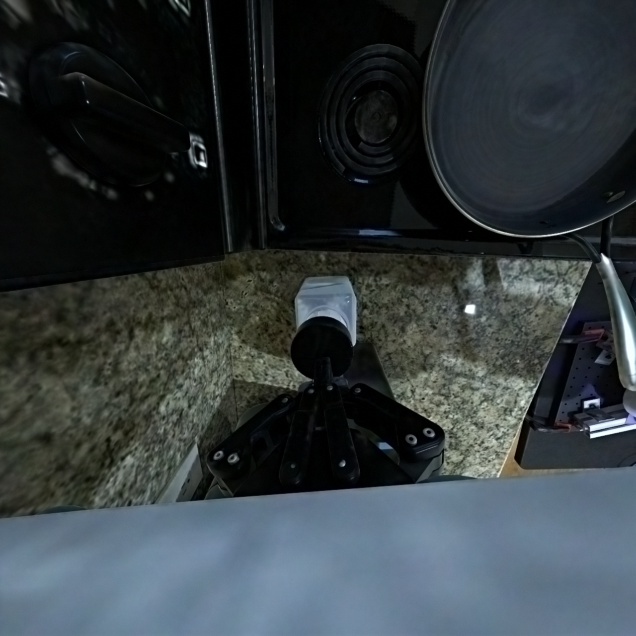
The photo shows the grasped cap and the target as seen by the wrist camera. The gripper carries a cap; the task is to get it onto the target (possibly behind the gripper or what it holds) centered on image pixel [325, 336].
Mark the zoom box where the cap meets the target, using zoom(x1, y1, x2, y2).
zoom(280, 270, 380, 370)
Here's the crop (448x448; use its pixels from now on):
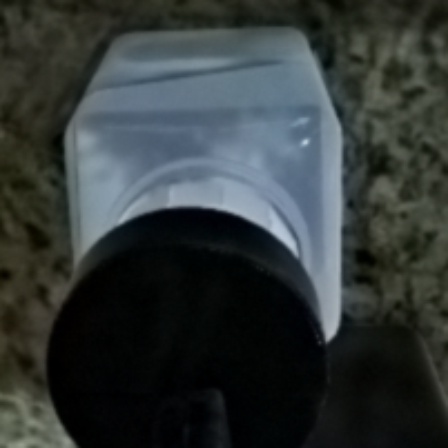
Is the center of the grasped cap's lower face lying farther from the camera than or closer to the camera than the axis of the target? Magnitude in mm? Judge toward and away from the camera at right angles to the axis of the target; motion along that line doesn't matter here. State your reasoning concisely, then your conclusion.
Leading end at [190, 328], target at [202, 298]
Gap along the axis ≈ 31.0 mm
Pushed straight on, it lands at [195, 270]
Its miss has a component of 27.1 px closer to the camera
Scale that way ≈ 3.79 px/mm
Offset = 27.1 / 3.79 = 7.2 mm
=> closer, 7.2 mm
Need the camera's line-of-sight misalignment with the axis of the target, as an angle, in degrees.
25°
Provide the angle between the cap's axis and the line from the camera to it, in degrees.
26°
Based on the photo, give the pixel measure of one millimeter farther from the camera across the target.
3.8
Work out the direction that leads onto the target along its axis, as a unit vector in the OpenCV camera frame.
[0.05, -0.35, 0.94]
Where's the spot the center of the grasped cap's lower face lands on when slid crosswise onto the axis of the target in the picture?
[198, 358]
